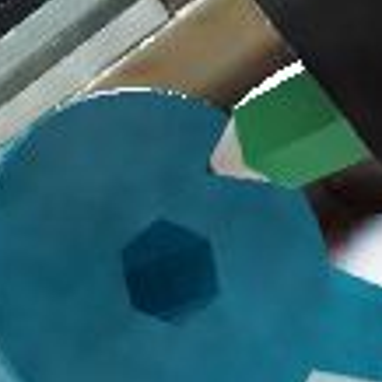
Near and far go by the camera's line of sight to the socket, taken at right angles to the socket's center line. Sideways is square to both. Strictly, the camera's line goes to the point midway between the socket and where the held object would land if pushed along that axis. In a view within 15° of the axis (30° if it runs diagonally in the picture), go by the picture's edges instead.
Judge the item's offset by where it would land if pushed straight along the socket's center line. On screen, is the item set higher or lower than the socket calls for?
higher

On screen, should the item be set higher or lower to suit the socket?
lower
